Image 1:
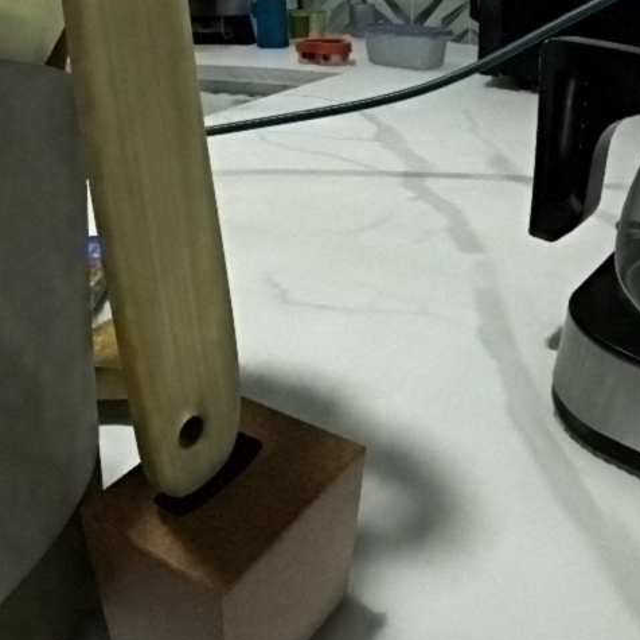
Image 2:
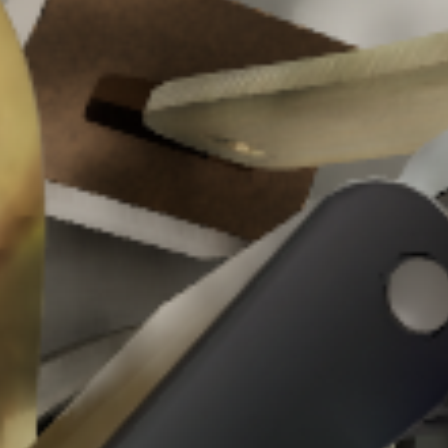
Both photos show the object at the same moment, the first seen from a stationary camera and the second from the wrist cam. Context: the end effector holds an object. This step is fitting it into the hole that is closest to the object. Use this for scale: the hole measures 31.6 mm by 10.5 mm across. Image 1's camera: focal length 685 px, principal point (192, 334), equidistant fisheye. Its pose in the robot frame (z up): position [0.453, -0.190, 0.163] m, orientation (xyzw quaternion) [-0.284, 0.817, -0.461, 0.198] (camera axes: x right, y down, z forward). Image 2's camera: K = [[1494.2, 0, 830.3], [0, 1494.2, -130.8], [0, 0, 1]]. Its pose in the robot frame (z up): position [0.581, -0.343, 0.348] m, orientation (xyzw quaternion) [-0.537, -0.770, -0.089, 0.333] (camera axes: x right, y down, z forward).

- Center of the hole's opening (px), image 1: (213, 472)
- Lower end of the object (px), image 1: (199, 477)
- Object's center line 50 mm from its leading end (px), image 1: (175, 286)
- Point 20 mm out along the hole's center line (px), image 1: (209, 402)
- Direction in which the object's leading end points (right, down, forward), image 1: [0.09, 0.83, 0.54]
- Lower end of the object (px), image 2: (196, 132)
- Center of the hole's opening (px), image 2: (180, 120)
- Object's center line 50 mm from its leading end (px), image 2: (306, 108)
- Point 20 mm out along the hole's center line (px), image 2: (212, 109)
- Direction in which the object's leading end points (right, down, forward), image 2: [-0.66, 0.20, 0.73]
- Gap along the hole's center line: 0 mm
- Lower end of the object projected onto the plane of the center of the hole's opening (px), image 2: (196, 132)
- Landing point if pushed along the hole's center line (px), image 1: (199, 478)
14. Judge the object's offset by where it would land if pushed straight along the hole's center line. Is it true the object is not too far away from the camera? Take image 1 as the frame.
Yes
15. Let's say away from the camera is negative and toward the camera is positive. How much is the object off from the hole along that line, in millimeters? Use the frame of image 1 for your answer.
+2 mm
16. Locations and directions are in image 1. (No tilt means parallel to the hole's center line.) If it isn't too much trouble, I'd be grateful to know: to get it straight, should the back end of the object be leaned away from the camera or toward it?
Away
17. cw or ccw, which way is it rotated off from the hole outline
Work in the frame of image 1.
cw
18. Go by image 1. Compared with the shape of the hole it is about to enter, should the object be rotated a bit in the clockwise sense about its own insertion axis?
No
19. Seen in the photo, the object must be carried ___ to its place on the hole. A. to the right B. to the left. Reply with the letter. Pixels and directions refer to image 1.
A
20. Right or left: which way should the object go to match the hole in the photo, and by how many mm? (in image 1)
Right, 3 mm
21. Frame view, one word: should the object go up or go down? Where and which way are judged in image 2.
up
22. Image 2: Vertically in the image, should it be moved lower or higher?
Higher
